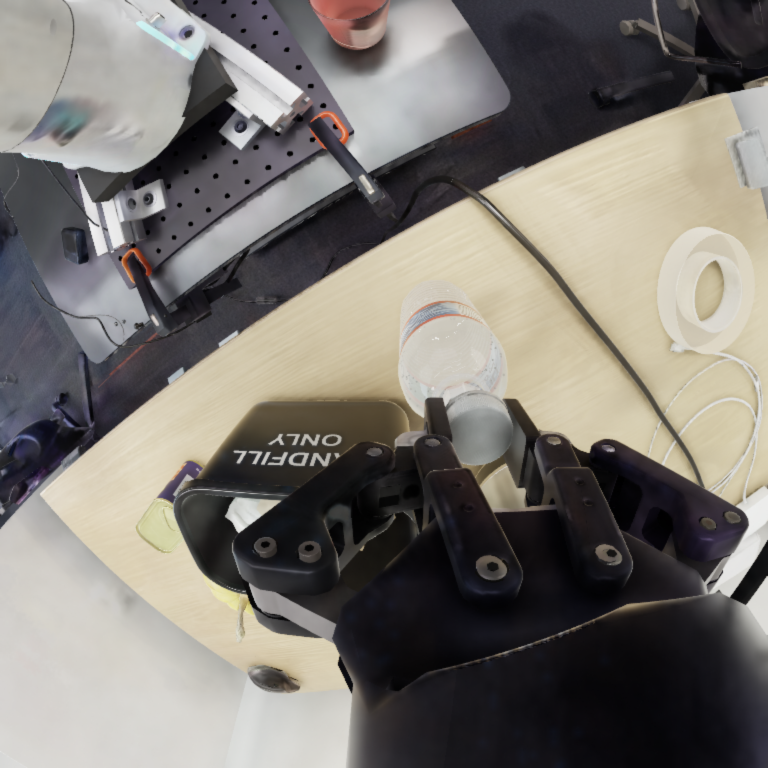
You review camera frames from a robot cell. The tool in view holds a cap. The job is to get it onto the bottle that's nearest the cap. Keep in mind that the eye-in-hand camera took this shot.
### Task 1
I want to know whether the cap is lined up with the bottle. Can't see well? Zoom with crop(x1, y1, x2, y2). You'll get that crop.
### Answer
crop(370, 300, 550, 480)
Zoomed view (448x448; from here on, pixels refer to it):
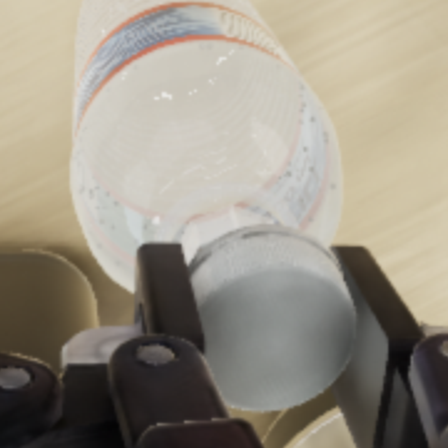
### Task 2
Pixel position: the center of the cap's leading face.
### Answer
(260,302)
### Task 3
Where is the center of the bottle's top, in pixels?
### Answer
(235,278)
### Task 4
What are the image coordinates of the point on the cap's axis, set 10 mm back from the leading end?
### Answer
(270,335)
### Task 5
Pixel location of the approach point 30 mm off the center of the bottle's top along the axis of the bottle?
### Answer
(258,365)
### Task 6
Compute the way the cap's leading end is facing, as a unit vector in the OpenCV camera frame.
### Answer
[0.04, -0.42, 0.91]
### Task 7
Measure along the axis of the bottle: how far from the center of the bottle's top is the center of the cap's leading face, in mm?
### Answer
28.1 mm
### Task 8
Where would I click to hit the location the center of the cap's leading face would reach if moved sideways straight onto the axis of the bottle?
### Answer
(257,359)
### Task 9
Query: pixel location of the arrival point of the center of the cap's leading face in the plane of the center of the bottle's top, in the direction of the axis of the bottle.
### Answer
(236,227)
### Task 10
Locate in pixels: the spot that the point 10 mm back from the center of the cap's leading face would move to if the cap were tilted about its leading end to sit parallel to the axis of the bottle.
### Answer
(270,335)
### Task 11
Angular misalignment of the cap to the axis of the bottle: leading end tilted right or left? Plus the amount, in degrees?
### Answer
0°
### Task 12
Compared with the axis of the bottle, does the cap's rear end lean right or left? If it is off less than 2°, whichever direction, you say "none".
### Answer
none
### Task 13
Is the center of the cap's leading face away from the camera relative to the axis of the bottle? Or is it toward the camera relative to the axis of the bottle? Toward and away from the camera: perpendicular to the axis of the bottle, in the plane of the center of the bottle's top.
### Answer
toward
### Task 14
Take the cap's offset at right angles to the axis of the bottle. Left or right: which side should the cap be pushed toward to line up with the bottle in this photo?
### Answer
left
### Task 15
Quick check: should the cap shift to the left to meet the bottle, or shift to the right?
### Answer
It should shift to the left.
